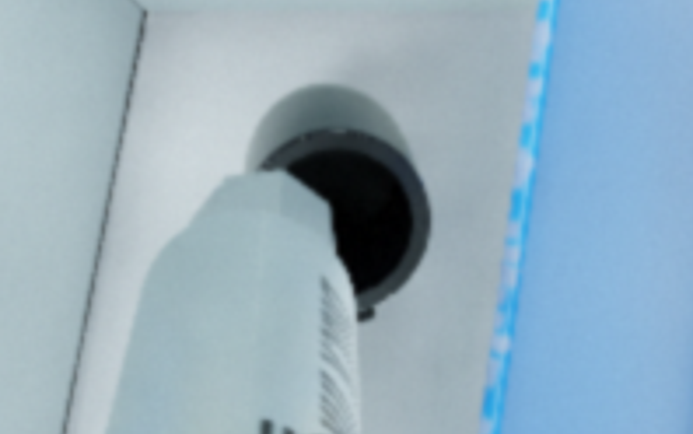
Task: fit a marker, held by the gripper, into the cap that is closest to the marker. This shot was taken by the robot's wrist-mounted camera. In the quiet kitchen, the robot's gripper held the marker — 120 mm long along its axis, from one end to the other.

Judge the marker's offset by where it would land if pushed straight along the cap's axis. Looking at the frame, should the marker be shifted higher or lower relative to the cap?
Lower
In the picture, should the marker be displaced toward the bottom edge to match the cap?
Yes
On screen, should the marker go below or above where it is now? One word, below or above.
below
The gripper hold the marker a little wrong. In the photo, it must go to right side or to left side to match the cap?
Right side
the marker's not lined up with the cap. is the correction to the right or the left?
to the right
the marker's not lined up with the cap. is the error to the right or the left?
to the left
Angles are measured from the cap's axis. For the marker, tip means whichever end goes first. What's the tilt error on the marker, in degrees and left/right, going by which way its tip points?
2° right
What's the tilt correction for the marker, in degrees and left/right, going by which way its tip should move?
2° left
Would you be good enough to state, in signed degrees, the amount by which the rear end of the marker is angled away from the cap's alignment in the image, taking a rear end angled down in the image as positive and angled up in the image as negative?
+2°
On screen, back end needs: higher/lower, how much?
Higher, 2°
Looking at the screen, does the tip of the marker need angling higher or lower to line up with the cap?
Lower
